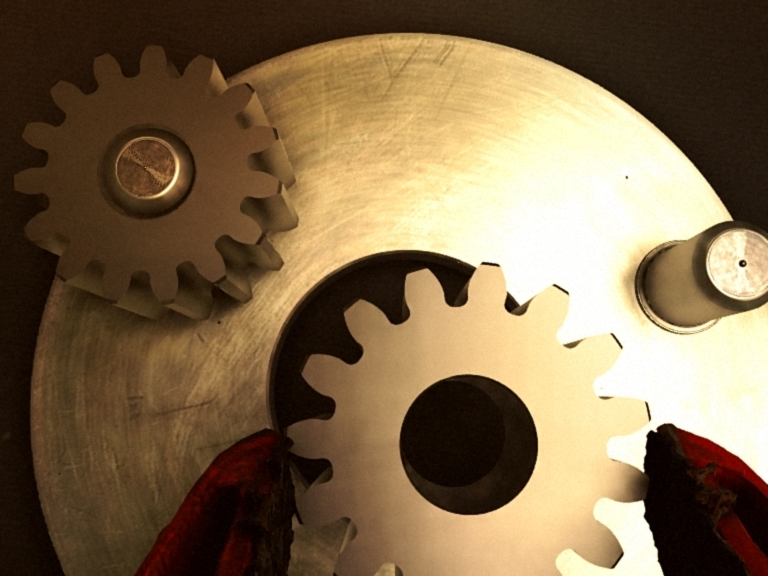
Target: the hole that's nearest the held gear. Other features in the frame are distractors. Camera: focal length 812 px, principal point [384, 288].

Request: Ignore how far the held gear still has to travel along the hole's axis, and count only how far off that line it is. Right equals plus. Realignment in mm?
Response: -6 mm
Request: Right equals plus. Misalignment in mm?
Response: 6 mm
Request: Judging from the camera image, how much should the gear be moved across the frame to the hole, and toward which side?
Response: 6 mm toward the left
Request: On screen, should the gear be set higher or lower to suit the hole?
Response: higher
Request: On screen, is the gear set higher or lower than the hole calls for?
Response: lower
